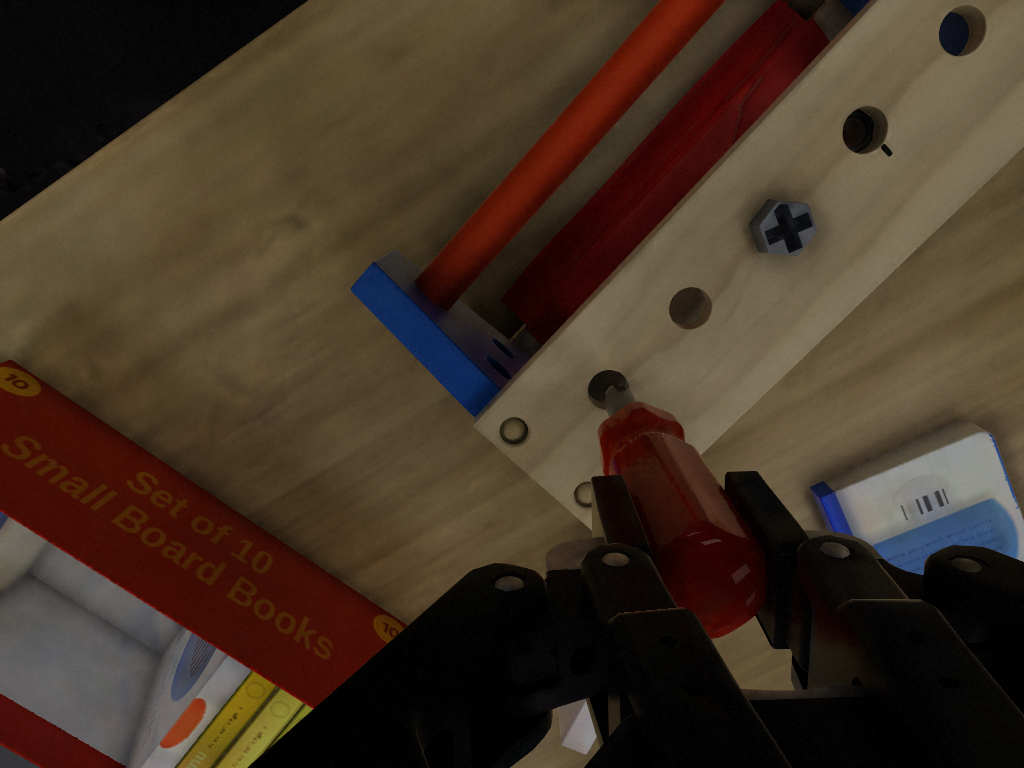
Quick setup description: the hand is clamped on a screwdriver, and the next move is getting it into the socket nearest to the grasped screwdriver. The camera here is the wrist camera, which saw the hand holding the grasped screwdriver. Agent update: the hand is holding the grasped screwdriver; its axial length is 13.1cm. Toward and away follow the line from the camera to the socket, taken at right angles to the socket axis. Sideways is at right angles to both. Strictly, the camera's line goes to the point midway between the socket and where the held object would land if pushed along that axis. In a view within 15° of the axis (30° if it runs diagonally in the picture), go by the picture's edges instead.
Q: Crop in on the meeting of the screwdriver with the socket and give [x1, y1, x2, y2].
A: [570, 330, 670, 430]
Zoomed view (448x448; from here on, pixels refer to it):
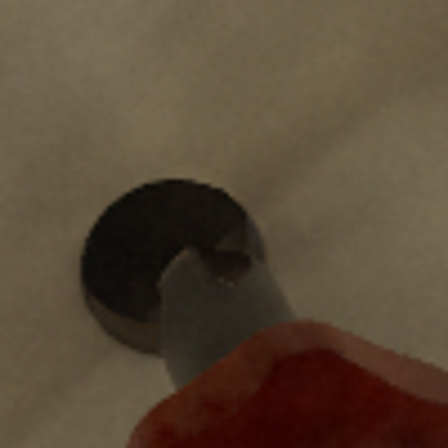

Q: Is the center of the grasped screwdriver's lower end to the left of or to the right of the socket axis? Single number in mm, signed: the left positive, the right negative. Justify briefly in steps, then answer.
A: Leading end at (196, 270), socket at (173, 269)
Gap along the axis ≈ 2.0 mm
Pushed straight in, it lands at (193, 264)
Its miss has a component of 20.1 px to the right
Scale that way ≈ 12.53 px/mm
Offset = 20.1 / 12.53 = 1.6 mm
So: -1.6

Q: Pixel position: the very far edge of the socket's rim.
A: (210, 348)

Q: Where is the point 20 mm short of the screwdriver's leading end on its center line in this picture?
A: (233, 347)

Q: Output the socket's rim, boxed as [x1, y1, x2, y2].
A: [82, 180, 265, 355]

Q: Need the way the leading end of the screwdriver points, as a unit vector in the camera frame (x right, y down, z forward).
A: [0.00, -0.28, 0.96]

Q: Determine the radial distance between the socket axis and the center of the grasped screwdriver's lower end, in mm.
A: 1.6

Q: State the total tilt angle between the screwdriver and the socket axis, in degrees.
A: 1
